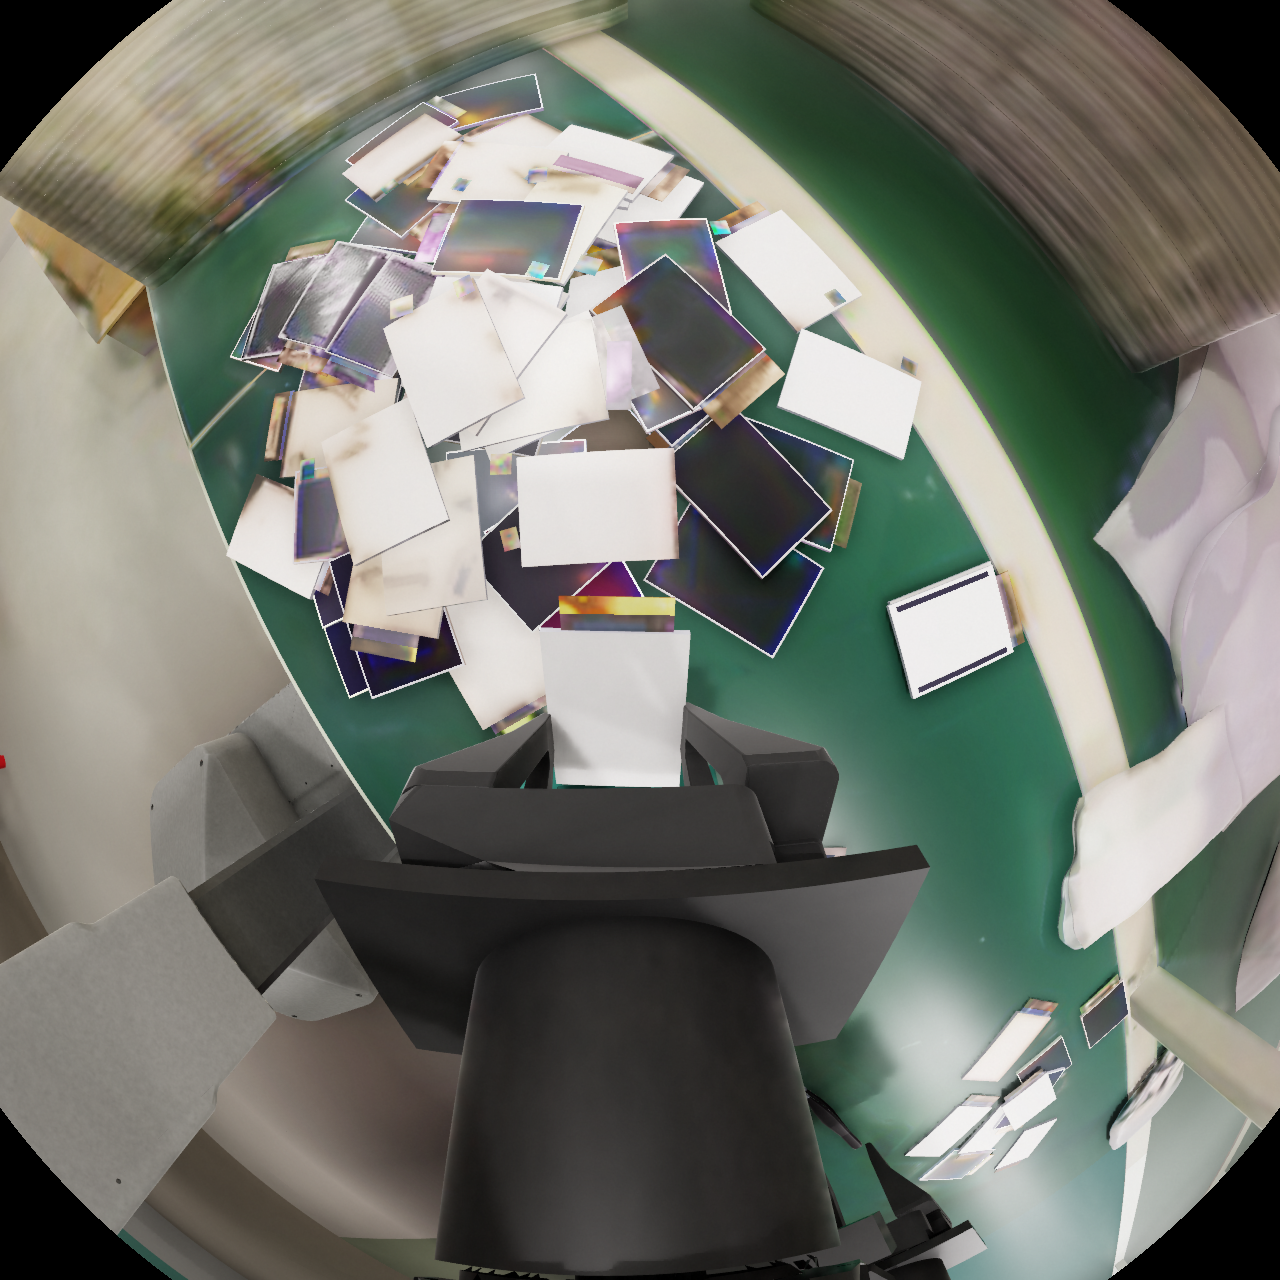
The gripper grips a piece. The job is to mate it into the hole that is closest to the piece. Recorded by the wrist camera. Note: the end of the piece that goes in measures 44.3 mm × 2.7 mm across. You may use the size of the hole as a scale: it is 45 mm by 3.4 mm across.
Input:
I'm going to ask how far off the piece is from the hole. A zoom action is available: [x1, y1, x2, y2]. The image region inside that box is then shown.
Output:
[490, 530, 810, 850]
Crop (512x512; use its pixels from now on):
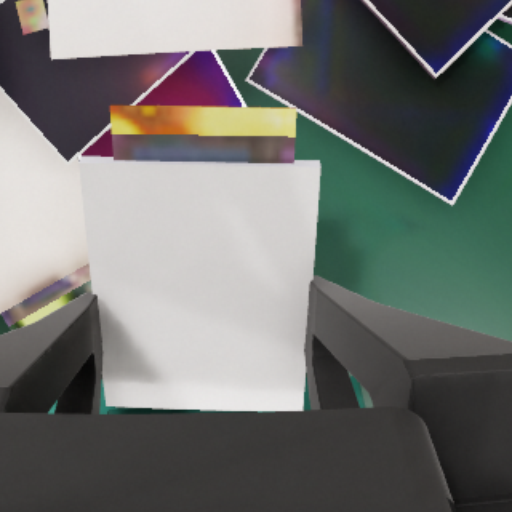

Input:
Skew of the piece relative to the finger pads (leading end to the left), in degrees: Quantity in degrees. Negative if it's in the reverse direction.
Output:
0

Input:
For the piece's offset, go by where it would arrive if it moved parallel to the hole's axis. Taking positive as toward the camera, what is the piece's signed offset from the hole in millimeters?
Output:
+2.7 mm

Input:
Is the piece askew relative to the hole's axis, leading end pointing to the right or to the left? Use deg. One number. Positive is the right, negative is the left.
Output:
-1

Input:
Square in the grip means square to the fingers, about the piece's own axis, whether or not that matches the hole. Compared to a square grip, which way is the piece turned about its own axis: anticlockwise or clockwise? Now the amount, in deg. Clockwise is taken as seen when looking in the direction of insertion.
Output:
clockwise, 4 degrees

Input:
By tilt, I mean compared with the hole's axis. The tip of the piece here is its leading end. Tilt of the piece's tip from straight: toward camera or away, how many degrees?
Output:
Away, 11°

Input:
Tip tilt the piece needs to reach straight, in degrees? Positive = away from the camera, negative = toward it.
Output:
-11°
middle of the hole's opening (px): (204, 414)
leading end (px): (204, 406)
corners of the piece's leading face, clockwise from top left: (110, 398), (299, 404), (300, 412), (108, 406)
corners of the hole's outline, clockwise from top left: (108, 409), (302, 408), (303, 416), (106, 417)
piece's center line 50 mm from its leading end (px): (202, 222)
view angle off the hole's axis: 55 degrees
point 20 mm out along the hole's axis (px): (202, 339)
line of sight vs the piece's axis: 44 degrees
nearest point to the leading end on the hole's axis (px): (204, 399)
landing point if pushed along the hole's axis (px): (204, 420)
